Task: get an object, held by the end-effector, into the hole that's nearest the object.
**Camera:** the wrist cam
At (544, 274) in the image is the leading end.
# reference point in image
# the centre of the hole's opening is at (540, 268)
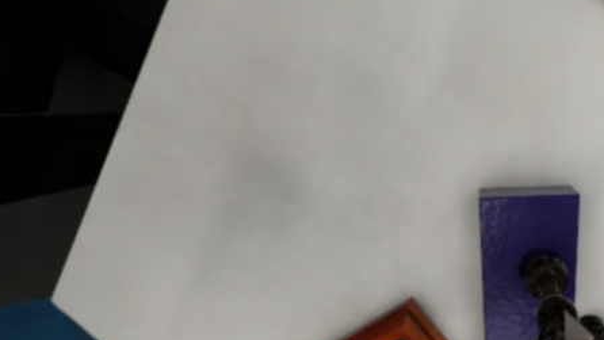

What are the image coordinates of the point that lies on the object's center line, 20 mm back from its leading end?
(548, 290)
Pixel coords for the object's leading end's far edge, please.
(551, 291)
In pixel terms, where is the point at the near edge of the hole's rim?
(533, 248)
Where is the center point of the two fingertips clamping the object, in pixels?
(561, 338)
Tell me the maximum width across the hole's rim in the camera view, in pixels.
44
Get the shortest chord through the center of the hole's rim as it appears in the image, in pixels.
39
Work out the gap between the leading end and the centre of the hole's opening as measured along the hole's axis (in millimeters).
8
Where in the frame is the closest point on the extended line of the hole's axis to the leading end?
(542, 273)
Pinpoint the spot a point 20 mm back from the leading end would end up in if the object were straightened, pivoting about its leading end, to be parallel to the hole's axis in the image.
(550, 288)
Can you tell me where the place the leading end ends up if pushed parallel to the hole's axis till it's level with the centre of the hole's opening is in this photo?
(542, 268)
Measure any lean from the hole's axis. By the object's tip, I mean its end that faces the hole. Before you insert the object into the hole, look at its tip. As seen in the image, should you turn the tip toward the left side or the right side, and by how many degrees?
The left side, 3.4 degrees
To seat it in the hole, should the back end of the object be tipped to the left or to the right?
right
